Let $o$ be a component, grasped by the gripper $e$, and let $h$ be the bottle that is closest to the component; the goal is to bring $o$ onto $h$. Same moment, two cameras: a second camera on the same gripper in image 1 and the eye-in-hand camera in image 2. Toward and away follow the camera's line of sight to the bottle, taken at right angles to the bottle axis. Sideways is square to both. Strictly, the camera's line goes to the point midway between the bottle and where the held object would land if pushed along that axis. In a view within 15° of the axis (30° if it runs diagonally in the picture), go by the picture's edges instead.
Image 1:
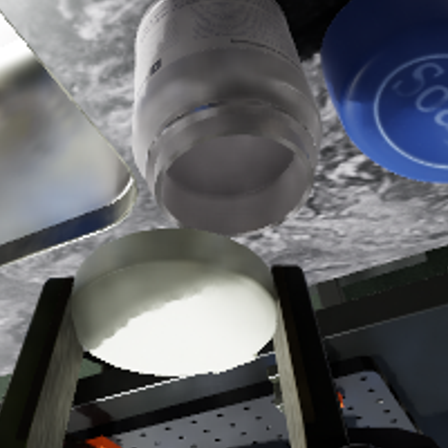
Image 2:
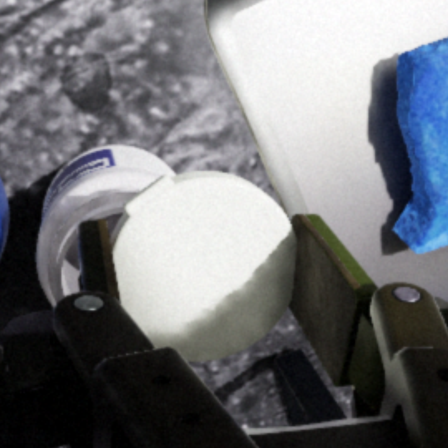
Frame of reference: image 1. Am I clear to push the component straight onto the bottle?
Not yet. Tilt the component's rear end 2.4 degrees further from the camera, pivoting on its leading end. Move the component 1.54 cm to the right and 0.91 cm nearer to the camera. Then slide it straight on.
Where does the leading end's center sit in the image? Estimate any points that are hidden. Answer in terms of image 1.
(174, 292)
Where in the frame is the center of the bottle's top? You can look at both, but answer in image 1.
(234, 189)
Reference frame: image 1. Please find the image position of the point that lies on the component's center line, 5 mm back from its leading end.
(173, 313)
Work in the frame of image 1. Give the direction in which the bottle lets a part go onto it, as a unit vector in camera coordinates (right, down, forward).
[-0.04, -0.65, 0.76]
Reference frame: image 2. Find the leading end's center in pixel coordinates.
(200, 262)
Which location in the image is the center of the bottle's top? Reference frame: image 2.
(128, 277)
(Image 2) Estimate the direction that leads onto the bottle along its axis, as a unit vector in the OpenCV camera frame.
[0.00, -0.21, 0.98]
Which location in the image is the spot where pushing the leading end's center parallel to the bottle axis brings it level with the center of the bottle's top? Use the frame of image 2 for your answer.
(187, 238)
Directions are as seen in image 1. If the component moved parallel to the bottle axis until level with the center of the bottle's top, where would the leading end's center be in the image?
(172, 219)
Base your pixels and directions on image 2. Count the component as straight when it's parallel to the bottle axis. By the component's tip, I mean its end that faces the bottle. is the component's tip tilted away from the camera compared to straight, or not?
no
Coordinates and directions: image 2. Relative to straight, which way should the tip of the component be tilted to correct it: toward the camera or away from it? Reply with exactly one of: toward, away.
away
